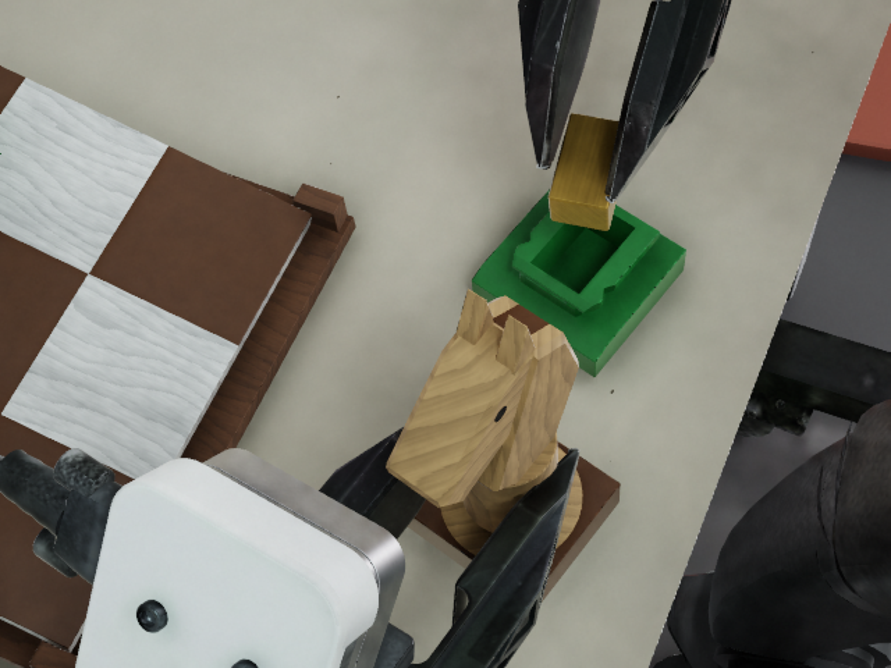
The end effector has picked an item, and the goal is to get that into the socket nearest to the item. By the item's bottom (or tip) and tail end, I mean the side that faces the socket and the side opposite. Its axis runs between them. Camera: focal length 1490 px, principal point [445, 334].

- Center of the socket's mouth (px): [583, 245]
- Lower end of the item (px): [590, 184]
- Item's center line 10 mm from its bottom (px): [589, 167]
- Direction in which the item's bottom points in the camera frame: [0.12, 0.35, 0.93]

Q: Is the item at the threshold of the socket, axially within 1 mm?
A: No
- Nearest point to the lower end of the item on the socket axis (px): [584, 182]
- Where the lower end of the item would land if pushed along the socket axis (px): [588, 246]
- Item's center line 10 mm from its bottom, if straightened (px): [590, 162]

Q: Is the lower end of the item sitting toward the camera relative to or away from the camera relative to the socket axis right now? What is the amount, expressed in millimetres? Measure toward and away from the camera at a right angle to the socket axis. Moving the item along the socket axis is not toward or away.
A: Toward, 0.5 mm

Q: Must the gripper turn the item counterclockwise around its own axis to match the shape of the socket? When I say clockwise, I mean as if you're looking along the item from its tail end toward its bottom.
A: No

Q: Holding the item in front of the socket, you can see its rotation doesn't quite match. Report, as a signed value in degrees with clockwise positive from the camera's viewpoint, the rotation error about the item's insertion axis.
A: -23 degrees

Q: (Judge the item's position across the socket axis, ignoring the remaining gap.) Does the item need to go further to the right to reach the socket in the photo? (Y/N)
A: N

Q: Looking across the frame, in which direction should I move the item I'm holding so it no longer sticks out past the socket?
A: To the left.

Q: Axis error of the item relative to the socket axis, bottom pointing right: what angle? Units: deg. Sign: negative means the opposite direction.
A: +2

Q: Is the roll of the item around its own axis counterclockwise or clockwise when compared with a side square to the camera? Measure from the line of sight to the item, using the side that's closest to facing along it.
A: Clockwise

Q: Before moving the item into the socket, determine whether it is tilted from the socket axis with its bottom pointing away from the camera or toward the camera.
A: Away

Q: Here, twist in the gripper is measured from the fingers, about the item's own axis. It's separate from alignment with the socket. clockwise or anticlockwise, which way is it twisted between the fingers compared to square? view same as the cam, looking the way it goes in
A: anticlockwise

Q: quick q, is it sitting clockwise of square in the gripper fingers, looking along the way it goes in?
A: no
